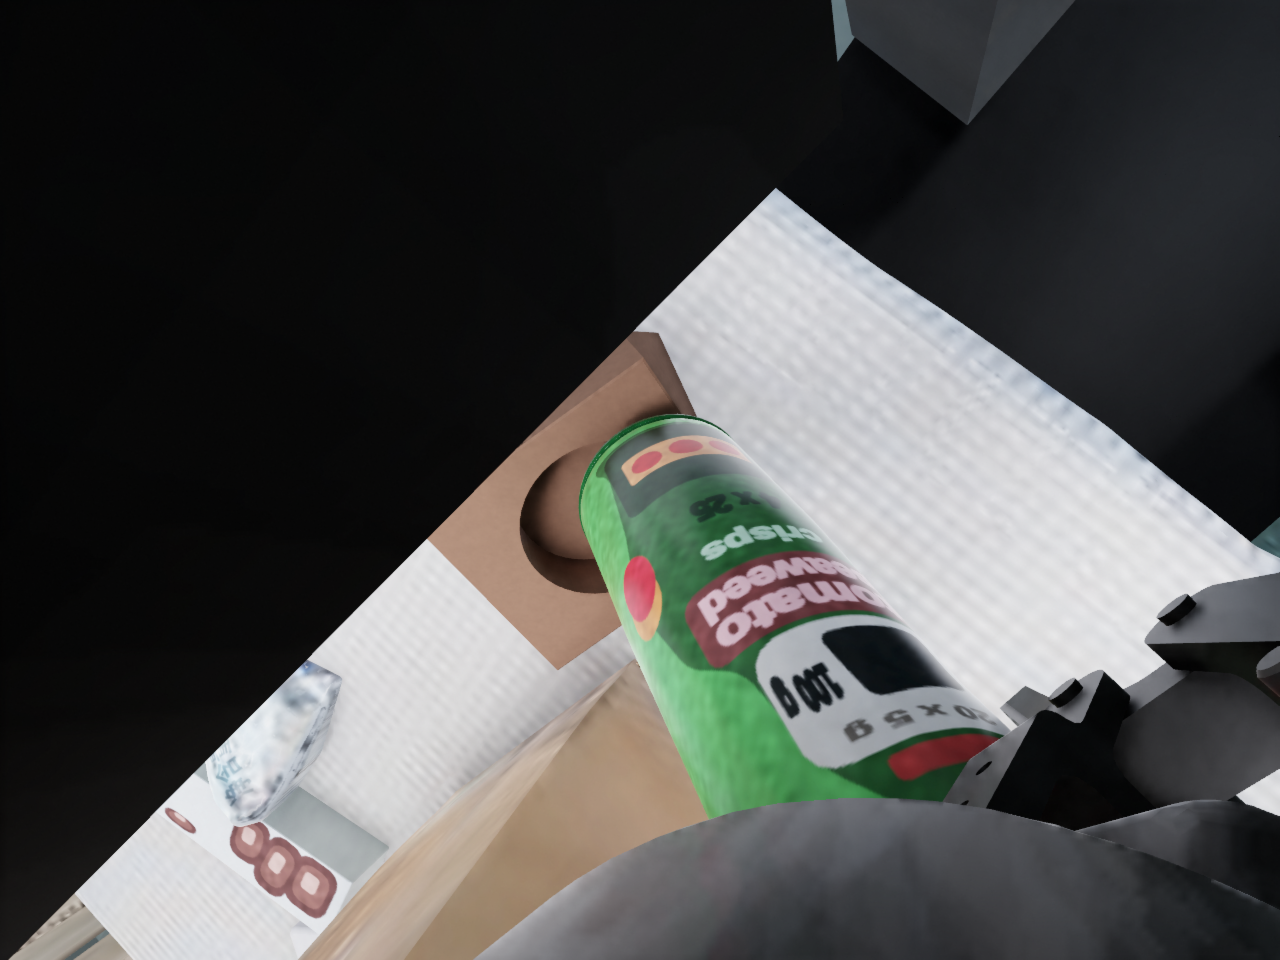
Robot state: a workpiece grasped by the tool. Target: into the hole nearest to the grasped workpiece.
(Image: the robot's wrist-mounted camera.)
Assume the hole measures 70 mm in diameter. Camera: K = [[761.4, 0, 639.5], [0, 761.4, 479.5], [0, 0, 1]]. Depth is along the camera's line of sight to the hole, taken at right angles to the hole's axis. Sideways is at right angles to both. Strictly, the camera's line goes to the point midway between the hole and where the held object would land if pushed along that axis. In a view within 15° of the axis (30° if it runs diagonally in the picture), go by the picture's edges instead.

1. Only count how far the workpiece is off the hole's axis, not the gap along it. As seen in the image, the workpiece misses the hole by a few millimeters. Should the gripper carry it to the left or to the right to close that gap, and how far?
To the left, 24.9 mm
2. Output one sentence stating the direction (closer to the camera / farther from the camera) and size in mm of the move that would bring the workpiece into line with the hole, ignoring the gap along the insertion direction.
Move it 6.2 mm farther from the camera.
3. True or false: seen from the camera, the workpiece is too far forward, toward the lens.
True
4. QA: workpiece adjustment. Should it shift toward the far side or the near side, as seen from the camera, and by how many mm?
Far side, 6.2 mm
